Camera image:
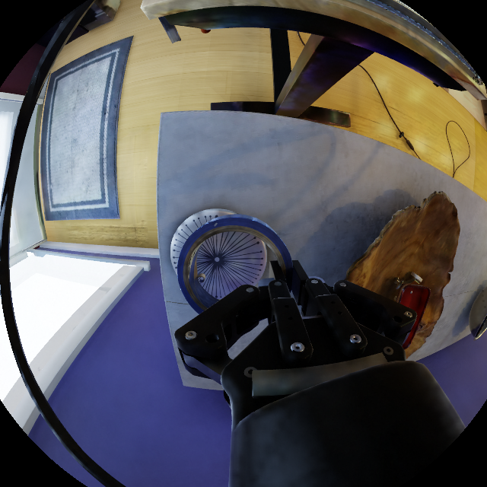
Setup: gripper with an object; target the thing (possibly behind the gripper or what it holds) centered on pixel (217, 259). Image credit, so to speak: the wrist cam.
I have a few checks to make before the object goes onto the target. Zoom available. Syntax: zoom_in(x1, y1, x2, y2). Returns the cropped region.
zoom_in(110, 130, 320, 340)
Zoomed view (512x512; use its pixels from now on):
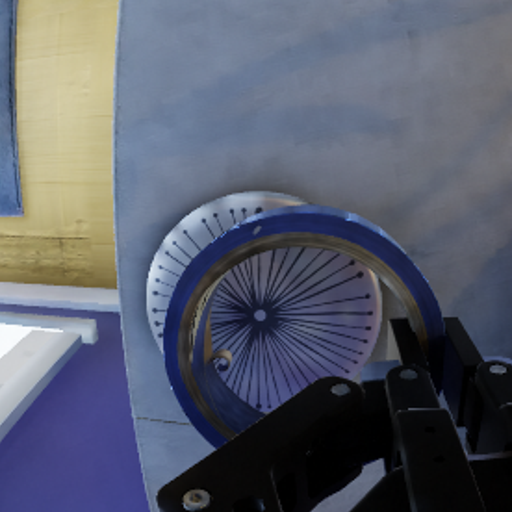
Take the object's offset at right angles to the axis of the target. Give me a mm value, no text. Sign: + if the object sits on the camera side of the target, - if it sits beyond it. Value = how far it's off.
9.2
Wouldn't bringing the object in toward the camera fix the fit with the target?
No
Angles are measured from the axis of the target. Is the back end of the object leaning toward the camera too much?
Yes
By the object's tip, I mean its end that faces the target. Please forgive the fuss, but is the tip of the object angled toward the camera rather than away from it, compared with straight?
No
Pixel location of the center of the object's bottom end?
(305,334)
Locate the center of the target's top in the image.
(260,315)
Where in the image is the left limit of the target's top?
(145,294)
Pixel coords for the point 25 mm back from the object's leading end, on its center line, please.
(302,362)
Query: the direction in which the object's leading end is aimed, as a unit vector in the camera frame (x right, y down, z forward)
[0.00, -0.24, 0.97]
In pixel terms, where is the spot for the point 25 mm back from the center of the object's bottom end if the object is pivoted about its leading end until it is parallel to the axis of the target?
(303,369)
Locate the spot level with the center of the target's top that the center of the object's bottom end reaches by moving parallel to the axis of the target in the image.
(307,303)
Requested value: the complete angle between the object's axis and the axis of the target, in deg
6 deg
